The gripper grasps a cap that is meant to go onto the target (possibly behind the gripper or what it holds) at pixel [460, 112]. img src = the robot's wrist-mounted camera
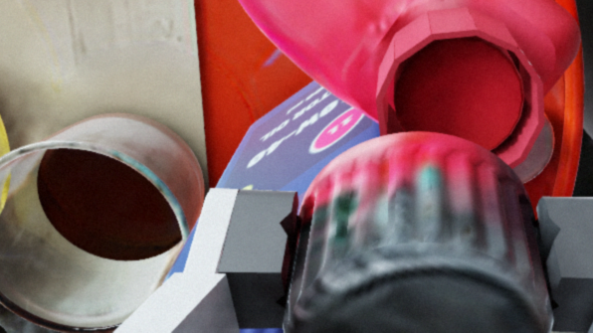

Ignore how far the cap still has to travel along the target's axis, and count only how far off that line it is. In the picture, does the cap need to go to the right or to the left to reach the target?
It needs to go to the right.
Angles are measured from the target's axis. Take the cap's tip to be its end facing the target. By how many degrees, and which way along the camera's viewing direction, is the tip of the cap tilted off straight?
9° toward the camera
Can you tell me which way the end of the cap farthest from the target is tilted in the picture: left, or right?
Left
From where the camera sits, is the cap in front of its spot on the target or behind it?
behind
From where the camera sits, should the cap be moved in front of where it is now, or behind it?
in front
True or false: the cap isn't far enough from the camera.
False
